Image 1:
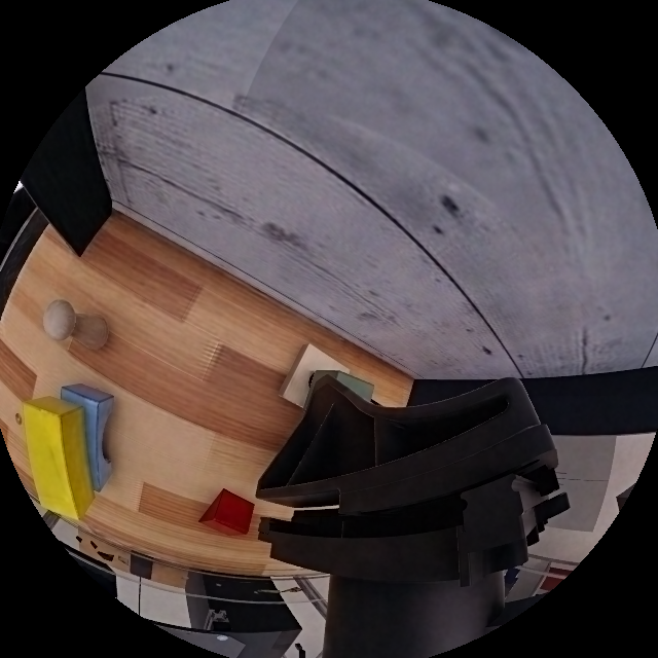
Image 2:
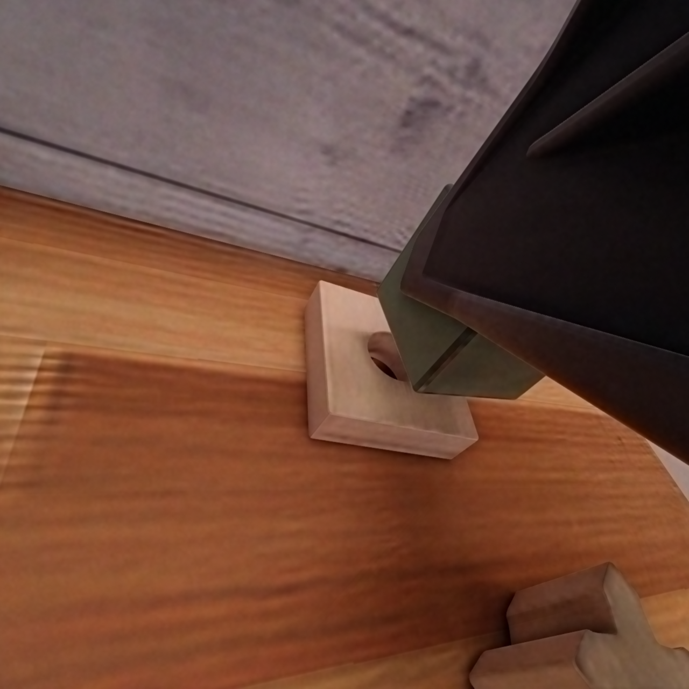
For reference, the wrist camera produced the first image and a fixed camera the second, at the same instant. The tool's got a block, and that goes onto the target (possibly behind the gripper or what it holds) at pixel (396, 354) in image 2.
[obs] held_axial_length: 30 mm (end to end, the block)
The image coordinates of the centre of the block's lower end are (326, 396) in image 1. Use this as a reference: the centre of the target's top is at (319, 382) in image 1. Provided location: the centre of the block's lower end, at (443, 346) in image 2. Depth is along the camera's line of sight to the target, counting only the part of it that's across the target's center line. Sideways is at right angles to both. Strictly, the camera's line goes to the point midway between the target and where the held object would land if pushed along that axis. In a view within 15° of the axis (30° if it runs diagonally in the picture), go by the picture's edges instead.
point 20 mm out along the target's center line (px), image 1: (333, 384)
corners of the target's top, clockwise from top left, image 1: (309, 343), (350, 369), (328, 419), (282, 396)
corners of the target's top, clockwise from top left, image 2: (318, 278), (439, 316), (482, 439), (329, 413)
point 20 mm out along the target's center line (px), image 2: (440, 303)
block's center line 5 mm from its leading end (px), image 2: (456, 332)
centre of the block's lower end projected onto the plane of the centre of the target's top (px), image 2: (408, 382)
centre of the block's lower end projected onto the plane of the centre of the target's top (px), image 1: (316, 394)
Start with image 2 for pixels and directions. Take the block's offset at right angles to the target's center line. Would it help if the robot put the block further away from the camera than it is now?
Yes
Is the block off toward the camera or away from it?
toward
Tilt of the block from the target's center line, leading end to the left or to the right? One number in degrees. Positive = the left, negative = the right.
-1
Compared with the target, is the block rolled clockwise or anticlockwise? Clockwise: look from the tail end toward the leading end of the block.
anticlockwise
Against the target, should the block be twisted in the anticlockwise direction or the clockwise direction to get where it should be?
clockwise
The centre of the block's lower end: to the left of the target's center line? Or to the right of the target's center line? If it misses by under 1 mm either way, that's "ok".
right
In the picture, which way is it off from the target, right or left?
right
